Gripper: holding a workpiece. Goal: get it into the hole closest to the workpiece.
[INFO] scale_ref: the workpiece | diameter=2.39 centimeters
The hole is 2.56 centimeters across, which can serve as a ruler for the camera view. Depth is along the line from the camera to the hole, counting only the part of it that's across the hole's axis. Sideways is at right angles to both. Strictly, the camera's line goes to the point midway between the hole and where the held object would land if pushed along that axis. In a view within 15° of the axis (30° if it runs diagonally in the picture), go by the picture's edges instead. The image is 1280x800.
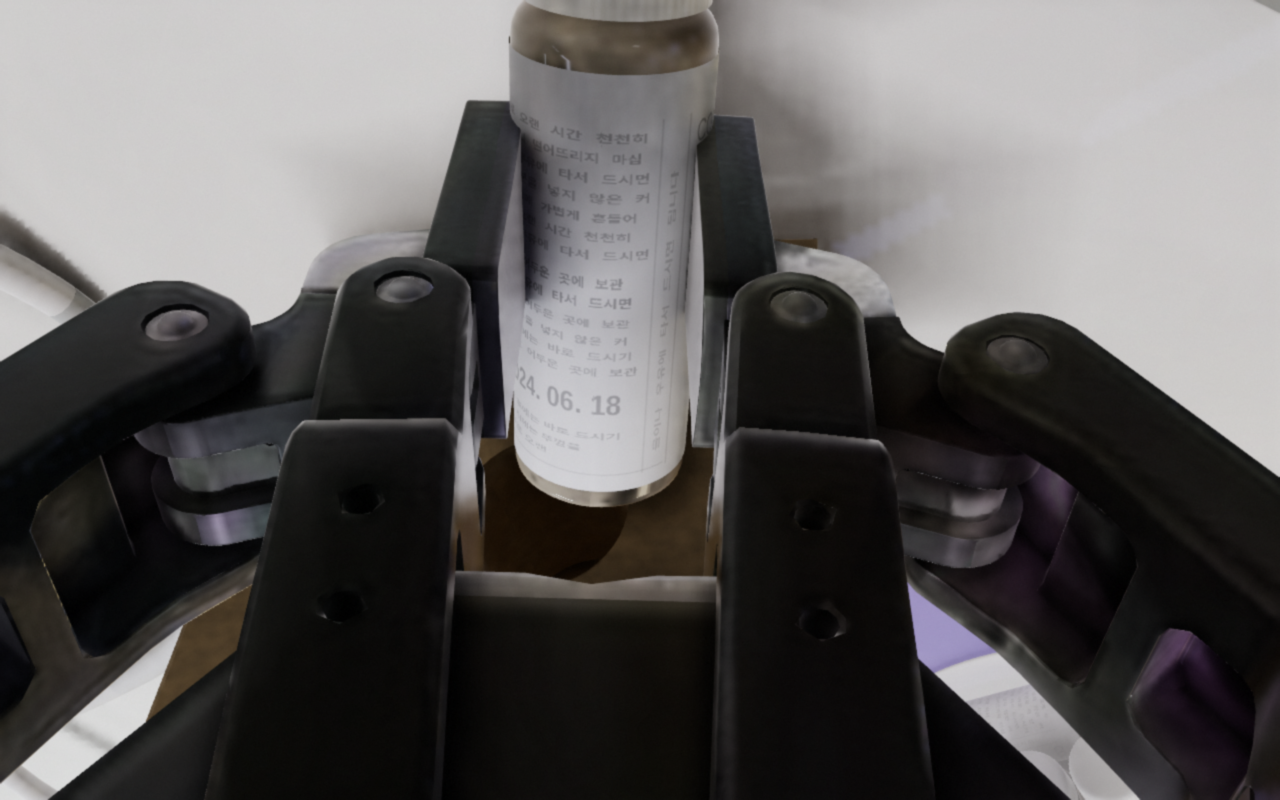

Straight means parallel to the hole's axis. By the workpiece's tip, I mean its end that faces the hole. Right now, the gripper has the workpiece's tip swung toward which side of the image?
Left

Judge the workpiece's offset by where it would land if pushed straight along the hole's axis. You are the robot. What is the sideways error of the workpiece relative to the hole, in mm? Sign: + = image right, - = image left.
+10.2 mm

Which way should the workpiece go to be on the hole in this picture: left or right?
left

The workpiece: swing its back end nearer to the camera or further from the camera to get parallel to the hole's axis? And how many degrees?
nearer, 15°

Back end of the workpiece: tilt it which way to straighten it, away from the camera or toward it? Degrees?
Toward the camera, 15°
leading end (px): [599, 460]
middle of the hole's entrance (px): [541, 509]
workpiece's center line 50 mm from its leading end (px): [611, 119]
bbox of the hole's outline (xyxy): [455, 436, 628, 588]
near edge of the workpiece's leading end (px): [629, 510]
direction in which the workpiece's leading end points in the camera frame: [-0.05, 0.83, 0.55]
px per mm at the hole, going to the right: 7.0
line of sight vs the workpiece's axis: 54°
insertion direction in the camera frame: [0.17, 0.59, 0.79]
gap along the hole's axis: 5.4 mm
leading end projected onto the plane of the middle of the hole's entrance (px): [606, 481]
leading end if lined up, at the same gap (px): [532, 489]
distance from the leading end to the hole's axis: 10.2 mm
